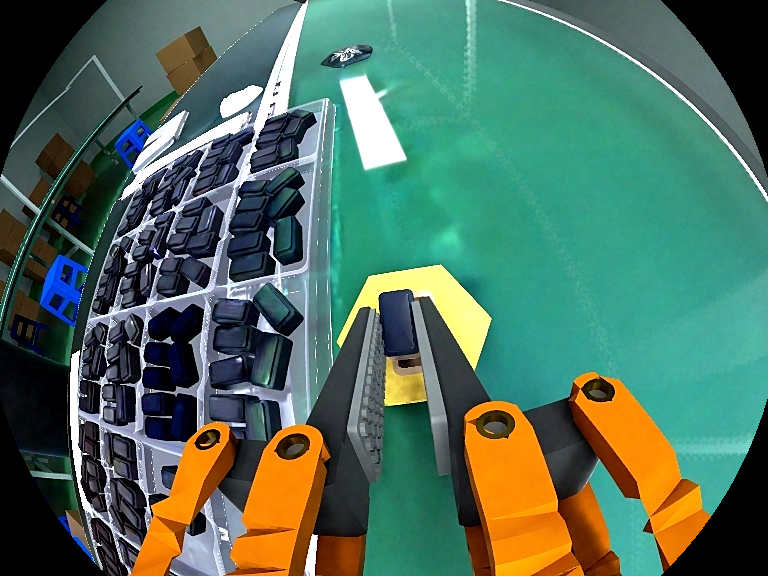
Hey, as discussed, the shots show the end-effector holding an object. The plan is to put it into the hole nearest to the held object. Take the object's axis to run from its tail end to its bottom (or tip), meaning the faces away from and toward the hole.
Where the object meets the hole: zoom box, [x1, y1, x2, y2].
[340, 260, 460, 380]
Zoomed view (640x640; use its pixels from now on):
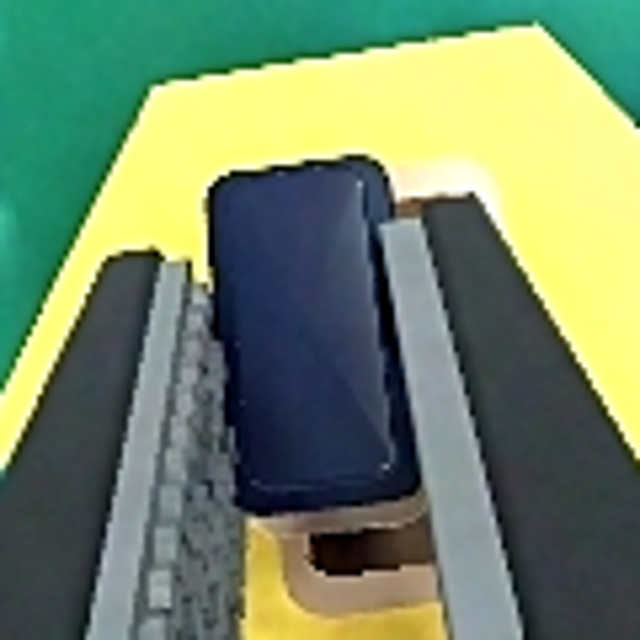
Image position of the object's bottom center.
(326, 367)
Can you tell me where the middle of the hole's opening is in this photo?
(395, 378)
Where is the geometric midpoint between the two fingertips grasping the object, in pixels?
(314, 372)
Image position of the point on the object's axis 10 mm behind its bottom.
(312, 332)
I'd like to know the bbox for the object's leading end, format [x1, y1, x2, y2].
[224, 201, 435, 542]
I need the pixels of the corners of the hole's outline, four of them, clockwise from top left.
(263, 221), (475, 188), (537, 546), (307, 581)
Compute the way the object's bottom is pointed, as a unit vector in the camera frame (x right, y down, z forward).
[0.16, 0.40, 0.90]
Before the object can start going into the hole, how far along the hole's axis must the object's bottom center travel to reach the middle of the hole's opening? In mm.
1.4 mm
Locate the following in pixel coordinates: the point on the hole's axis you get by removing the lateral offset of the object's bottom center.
(394, 374)
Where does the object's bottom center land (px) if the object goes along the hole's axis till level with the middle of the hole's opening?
(327, 372)
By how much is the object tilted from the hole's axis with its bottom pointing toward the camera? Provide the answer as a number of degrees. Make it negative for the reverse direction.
0
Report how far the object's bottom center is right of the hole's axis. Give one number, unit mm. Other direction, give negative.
-5.3
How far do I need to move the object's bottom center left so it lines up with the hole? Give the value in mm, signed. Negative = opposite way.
-5.3
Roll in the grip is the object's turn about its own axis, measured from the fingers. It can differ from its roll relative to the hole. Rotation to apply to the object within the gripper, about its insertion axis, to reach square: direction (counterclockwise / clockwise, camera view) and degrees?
counterclockwise, 2°
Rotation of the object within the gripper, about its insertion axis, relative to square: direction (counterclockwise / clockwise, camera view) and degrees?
clockwise, 2°
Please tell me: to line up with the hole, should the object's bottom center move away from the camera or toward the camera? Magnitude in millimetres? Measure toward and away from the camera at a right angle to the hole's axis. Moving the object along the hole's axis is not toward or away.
toward, 1.8 mm
